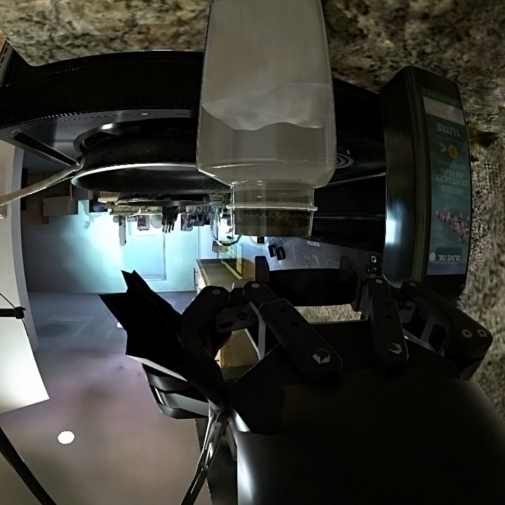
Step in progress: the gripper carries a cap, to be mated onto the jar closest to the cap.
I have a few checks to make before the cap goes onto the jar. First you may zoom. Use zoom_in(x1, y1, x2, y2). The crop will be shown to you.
zoom_in(180, 190, 430, 440)
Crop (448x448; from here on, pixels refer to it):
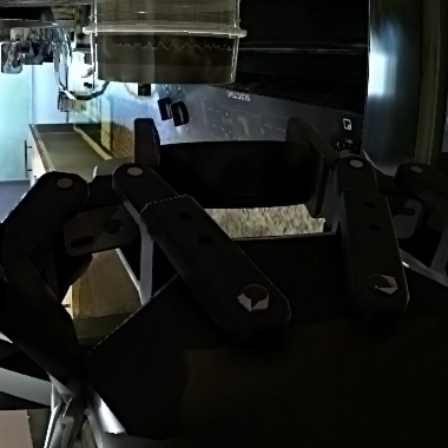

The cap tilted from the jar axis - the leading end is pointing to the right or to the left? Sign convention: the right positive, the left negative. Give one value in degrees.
-3

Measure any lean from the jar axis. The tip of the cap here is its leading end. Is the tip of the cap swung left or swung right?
It's swung left.

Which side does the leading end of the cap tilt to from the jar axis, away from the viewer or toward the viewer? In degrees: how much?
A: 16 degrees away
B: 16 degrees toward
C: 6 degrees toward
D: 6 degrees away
A

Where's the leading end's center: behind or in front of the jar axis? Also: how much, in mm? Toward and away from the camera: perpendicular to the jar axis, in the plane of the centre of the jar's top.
Hard to tell from this view: probably between 7.0 mm in front and 10.0 mm behind. I'd look again from closer, or from another side.

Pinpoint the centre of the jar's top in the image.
(163, 79)

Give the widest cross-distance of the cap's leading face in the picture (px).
159 px

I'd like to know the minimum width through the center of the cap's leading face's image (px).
11 px

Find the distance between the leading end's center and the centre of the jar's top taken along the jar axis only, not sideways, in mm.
22.5 mm

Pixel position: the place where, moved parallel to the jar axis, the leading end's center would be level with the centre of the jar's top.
(232, 81)

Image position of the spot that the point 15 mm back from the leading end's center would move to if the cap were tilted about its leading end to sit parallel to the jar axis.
(227, 189)

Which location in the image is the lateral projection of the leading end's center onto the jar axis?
(162, 143)
